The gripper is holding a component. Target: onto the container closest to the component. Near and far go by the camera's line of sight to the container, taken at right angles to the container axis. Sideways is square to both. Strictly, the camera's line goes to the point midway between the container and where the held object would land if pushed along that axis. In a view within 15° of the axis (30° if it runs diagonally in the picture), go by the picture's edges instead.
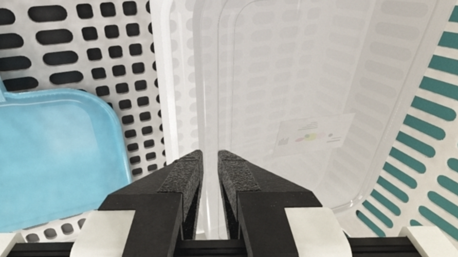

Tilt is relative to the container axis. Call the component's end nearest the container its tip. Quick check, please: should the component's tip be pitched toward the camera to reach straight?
Yes

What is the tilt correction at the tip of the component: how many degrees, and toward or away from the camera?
2.5° toward the camera

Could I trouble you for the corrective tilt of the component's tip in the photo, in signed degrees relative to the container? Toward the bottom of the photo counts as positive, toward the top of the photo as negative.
+4.1°

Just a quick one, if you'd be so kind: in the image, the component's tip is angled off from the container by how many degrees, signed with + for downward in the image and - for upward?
-4.1°

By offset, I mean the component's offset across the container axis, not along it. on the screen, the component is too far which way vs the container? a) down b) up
b

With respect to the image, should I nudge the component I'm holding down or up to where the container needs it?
down

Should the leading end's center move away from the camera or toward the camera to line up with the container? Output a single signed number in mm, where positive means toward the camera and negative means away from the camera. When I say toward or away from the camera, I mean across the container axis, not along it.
+10.0

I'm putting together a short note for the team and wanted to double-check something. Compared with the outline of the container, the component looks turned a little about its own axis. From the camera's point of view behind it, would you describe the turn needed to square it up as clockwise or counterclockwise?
Clockwise

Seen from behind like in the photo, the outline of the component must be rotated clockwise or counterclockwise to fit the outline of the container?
clockwise
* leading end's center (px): x=305, y=126
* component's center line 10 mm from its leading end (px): x=314, y=134
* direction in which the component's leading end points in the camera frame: [-0.32, -0.55, 0.77]
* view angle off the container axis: 46.1°
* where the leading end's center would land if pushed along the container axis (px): x=288, y=114
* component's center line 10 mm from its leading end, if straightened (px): x=315, y=134
